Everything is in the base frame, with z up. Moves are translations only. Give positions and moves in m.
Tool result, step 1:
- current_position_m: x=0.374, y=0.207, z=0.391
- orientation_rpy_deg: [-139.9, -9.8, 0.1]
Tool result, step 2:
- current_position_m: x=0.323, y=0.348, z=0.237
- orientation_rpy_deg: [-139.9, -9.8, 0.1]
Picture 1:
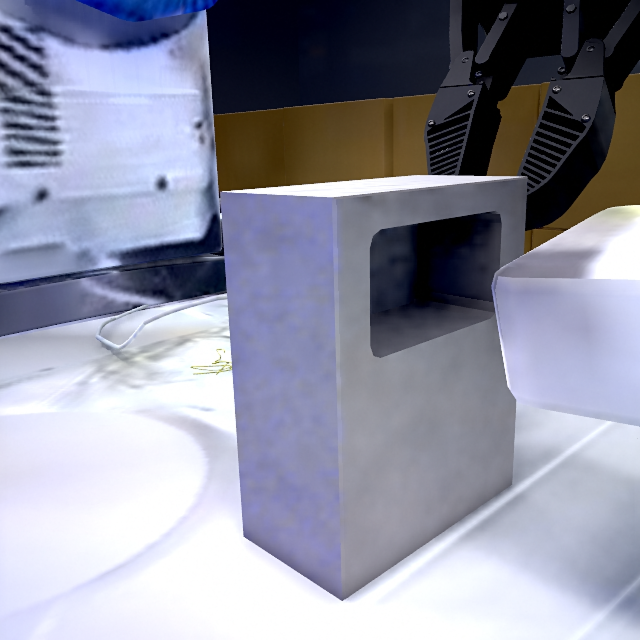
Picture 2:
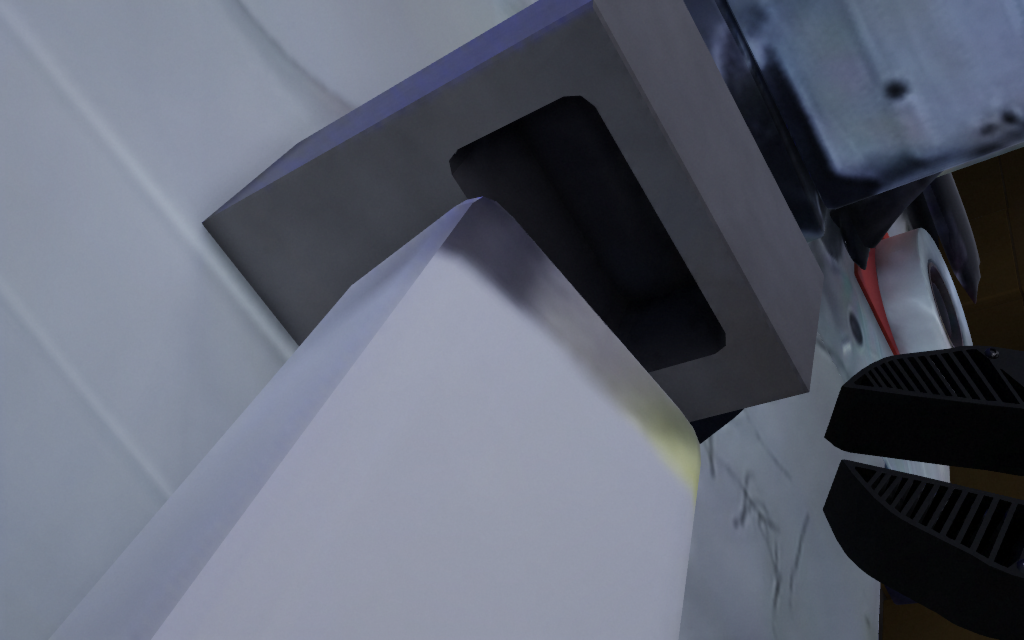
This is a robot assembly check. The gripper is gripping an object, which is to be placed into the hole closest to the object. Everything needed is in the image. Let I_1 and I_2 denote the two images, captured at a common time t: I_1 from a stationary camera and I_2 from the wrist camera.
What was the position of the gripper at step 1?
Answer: x=0.374, y=0.207, z=0.391
